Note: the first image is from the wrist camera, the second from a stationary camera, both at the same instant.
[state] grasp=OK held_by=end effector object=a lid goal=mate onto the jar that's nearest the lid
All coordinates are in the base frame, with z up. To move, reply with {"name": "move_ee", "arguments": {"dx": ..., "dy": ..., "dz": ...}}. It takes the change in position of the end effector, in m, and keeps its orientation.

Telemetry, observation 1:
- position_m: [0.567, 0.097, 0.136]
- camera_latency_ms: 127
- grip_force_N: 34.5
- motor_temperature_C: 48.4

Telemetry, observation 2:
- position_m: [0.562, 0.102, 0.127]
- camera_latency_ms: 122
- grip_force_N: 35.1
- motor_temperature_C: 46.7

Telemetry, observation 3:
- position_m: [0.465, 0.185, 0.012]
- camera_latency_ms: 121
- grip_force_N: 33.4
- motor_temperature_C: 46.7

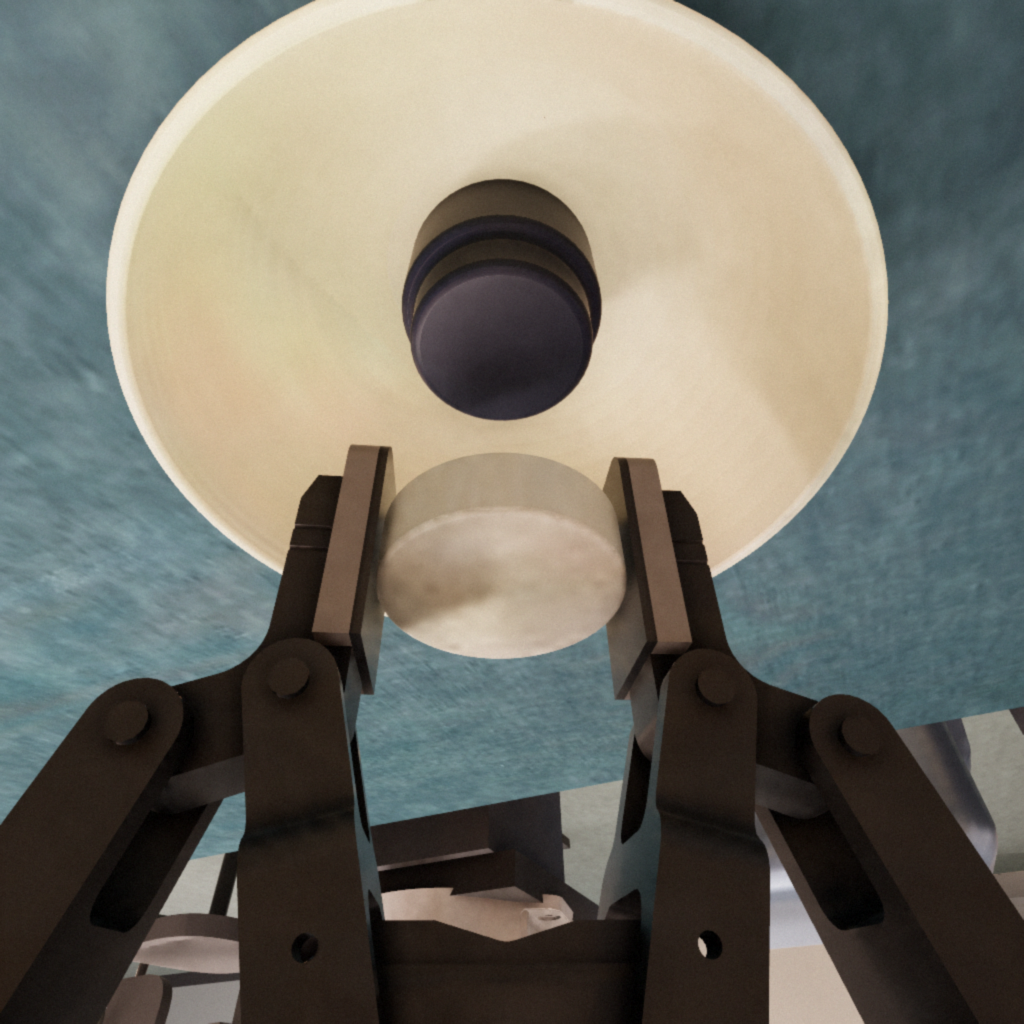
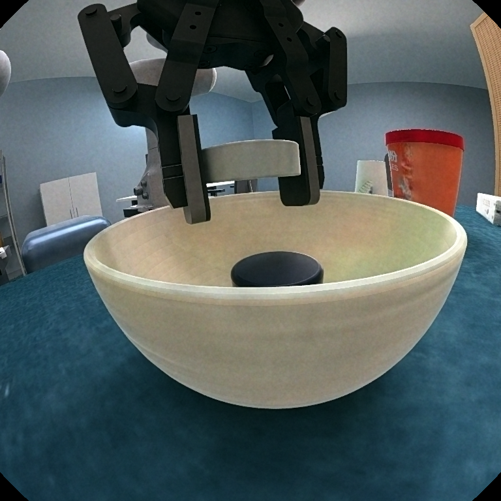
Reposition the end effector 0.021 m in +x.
{"name": "move_ee", "arguments": {"dx": 0.021, "dy": 0.000, "dz": 0.000}}
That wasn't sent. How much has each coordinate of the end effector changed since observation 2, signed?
[-0.097, 0.083, -0.115]
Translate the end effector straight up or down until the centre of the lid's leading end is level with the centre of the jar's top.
{"name": "move_ee", "arguments": {"dx": 0.000, "dy": 0.000, "dz": -0.031}}
